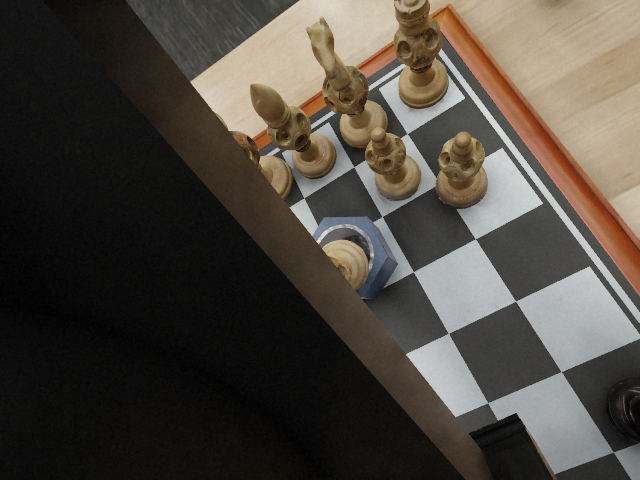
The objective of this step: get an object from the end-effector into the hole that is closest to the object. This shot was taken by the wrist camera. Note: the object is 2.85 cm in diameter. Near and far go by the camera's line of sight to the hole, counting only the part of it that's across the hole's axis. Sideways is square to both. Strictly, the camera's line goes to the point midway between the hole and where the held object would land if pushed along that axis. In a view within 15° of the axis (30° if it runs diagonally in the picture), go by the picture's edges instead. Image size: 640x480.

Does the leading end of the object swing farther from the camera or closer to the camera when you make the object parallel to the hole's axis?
closer
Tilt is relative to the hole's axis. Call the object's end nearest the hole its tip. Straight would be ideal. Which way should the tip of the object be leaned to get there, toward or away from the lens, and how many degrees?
Toward the lens, 12°
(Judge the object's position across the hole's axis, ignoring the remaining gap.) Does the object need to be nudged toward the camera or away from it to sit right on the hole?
Away from it
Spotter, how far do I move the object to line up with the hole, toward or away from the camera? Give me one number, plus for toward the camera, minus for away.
-4.1 mm
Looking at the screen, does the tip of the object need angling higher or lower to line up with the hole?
Lower
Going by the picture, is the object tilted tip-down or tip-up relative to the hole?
tip-up
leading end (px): (342, 266)
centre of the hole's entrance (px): (342, 255)
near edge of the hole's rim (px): (368, 266)
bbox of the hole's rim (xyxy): [316, 227, 370, 284]
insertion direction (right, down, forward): [0.34, 0.18, 0.92]
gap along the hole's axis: 5.1 mm
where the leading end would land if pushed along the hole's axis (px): (345, 267)
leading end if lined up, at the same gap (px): (339, 254)
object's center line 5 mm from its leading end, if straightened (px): (339, 265)
